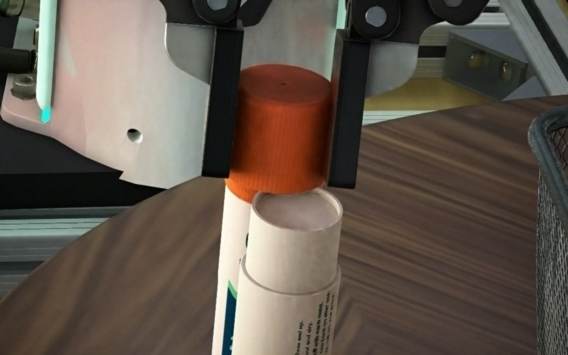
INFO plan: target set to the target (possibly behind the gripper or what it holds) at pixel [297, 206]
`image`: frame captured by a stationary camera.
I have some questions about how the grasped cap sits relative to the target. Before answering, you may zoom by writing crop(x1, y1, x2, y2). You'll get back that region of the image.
crop(170, 30, 410, 270)
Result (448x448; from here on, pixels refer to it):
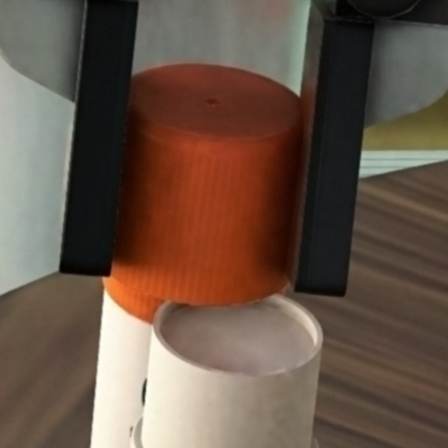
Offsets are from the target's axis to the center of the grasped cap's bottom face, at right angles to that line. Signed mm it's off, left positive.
7.2 mm
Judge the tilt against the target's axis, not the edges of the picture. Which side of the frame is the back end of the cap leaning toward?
Right
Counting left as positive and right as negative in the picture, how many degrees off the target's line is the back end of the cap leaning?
-2°
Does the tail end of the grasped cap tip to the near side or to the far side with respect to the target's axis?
Far side
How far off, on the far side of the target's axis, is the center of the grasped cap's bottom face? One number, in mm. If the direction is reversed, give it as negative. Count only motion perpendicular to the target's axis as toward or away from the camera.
0.3
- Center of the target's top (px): (237, 329)
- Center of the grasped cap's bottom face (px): (193, 260)
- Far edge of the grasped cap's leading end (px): (198, 217)
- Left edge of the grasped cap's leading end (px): (93, 247)
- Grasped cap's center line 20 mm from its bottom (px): (210, 130)
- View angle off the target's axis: 59 deg
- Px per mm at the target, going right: 7.1
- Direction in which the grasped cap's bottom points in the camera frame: [-0.12, 0.89, 0.45]
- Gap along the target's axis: 10.2 mm
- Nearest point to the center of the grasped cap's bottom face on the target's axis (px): (244, 266)
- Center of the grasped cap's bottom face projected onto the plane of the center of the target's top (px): (186, 322)
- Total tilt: 4 deg
